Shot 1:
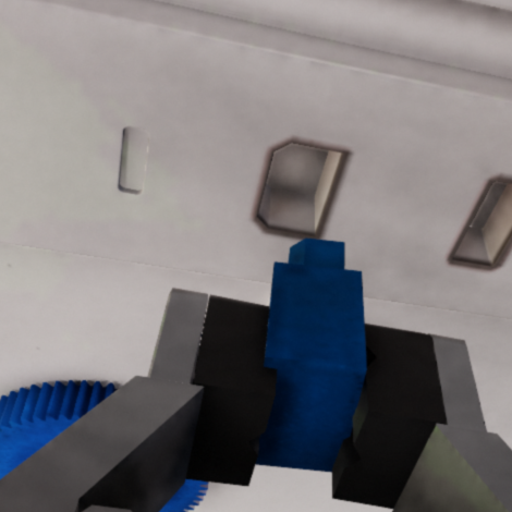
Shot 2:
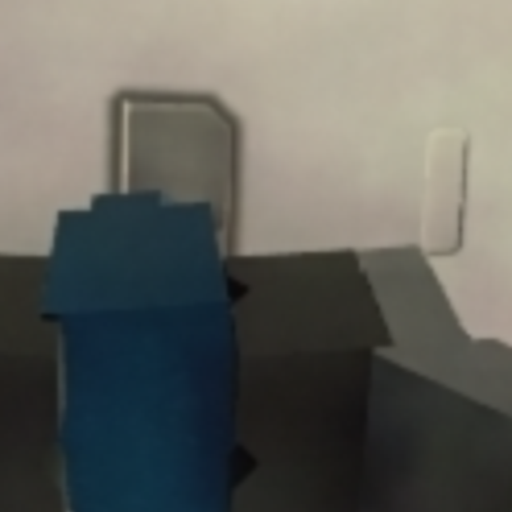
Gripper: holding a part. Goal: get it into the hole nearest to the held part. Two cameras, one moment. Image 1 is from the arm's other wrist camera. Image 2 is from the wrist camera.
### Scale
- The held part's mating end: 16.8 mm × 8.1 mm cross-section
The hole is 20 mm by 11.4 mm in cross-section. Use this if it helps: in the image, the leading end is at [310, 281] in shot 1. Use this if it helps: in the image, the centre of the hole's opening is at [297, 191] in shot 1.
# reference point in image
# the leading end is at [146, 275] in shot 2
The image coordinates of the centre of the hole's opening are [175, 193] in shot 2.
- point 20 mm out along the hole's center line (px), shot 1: [297, 275]
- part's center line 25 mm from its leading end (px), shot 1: [306, 412]
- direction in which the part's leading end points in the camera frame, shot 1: [0.02, -0.60, 0.80]
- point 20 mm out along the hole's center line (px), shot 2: [168, 258]
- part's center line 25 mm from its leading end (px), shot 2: [150, 432]
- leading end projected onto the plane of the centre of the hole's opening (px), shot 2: [157, 202]
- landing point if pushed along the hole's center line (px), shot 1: [308, 189]
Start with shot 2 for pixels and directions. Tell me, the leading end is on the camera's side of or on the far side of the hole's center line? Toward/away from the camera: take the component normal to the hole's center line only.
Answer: far side
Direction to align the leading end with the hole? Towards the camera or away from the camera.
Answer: towards
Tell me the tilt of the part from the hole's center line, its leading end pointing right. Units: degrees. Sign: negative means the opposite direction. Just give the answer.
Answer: -4
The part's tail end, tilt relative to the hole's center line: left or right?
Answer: right
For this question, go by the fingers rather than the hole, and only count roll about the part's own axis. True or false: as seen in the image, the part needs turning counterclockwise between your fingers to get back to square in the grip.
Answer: False
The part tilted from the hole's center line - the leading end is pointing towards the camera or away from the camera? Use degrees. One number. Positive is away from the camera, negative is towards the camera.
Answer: -5
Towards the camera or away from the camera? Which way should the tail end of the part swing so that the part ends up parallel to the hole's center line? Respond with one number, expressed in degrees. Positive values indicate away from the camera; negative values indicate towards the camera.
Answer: -5
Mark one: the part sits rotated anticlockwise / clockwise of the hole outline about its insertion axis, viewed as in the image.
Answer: anticlockwise
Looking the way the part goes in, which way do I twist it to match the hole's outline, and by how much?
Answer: Clockwise, 6°
